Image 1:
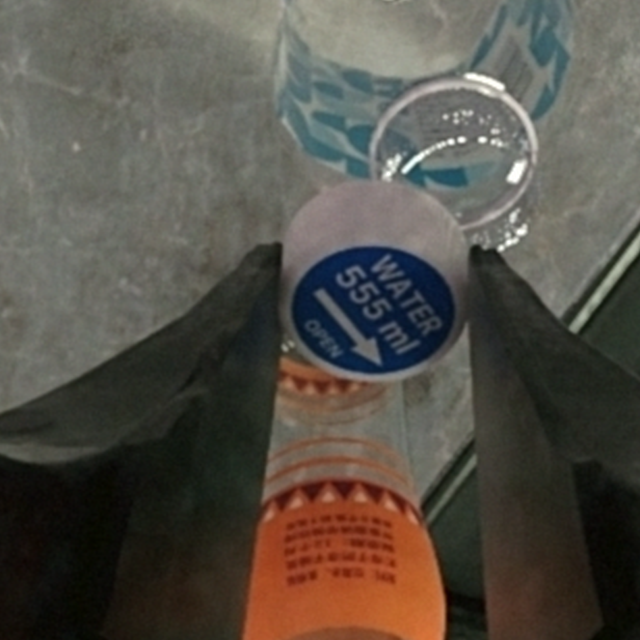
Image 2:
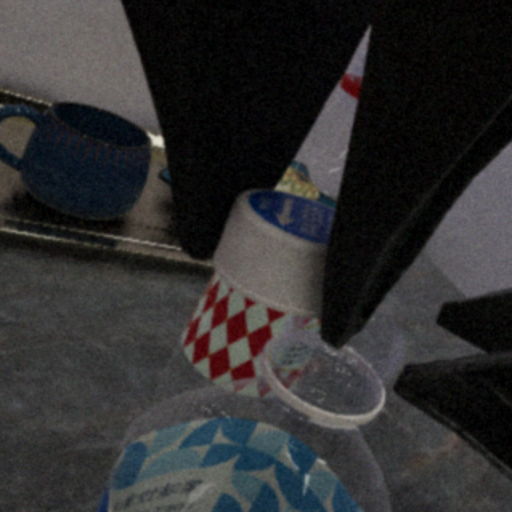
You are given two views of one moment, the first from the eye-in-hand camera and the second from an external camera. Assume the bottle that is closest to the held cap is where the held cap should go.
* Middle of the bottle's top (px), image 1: (466, 199)
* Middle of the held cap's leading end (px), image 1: (374, 258)
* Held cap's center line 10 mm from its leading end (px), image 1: (373, 294)
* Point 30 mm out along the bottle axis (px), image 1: (500, 312)
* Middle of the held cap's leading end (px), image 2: (284, 279)
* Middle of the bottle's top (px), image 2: (355, 319)
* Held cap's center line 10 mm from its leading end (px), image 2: (300, 238)
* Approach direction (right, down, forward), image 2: [-0.47, 0.83, 0.31]
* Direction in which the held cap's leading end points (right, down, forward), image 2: [-0.40, 0.87, 0.29]
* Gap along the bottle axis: 2.3 mm
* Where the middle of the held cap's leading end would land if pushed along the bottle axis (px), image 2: (280, 288)
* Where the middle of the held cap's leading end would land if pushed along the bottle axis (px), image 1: (374, 250)
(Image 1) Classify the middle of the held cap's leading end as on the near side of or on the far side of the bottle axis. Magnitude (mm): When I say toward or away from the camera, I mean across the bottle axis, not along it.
Far side, 6.1 mm
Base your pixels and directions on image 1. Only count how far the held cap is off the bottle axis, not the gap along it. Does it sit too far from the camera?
Yes.
